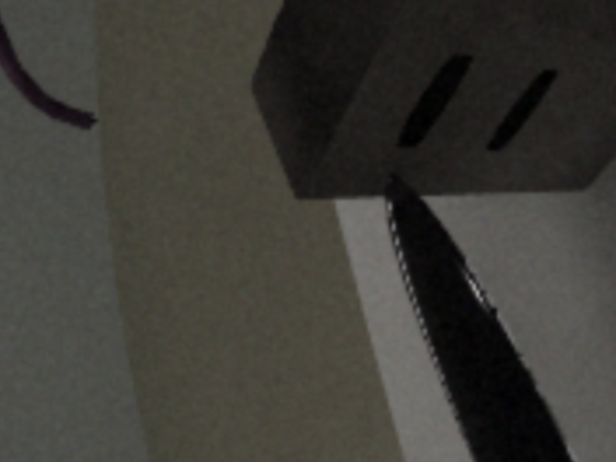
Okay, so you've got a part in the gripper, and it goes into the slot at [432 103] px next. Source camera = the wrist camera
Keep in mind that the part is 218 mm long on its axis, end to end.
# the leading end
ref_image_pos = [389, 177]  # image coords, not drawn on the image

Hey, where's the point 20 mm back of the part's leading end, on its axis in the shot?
[434, 272]
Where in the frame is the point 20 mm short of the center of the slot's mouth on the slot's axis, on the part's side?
[490, 192]
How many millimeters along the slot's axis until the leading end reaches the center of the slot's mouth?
5.2 mm
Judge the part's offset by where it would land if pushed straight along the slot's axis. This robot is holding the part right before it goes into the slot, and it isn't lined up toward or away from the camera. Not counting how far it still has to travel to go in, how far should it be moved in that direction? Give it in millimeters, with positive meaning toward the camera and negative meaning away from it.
+4.8 mm
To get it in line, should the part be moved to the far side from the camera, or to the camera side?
To the camera side, 4.8 mm.
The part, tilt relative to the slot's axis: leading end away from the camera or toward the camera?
Away
